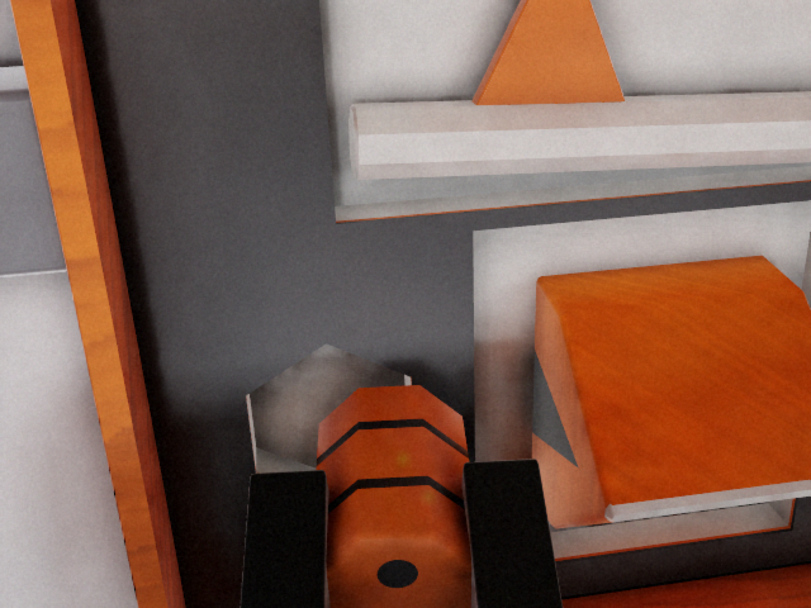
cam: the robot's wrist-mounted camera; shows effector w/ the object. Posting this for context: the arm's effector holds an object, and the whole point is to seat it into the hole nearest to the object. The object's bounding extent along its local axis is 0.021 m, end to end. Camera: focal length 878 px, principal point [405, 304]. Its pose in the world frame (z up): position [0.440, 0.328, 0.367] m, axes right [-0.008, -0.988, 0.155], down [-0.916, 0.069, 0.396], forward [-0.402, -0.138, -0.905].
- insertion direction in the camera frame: [-0.15, -0.40, 0.91]
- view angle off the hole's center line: 32°
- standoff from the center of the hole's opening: 4 mm

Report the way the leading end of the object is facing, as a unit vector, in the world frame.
[0.14, -0.11, -0.98]
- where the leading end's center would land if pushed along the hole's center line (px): [386, 419]

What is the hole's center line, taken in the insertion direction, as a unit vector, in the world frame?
[0.00, 0.00, -1.00]
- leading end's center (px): [391, 439]

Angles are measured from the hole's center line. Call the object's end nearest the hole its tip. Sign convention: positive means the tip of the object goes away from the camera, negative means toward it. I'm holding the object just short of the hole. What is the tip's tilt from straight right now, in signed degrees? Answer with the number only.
-7

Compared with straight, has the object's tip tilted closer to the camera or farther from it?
Closer to the camera.
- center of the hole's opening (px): [333, 427]
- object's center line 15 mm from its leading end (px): [396, 545]

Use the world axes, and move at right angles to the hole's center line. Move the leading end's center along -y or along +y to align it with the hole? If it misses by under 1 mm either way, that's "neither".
+y

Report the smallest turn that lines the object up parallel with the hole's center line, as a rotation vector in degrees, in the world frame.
[6, 8, 0]

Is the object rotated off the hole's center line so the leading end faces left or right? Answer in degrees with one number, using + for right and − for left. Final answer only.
+8

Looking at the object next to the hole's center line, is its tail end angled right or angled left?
left
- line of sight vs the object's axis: 40°
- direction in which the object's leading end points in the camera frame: [-0.04, -0.53, 0.85]
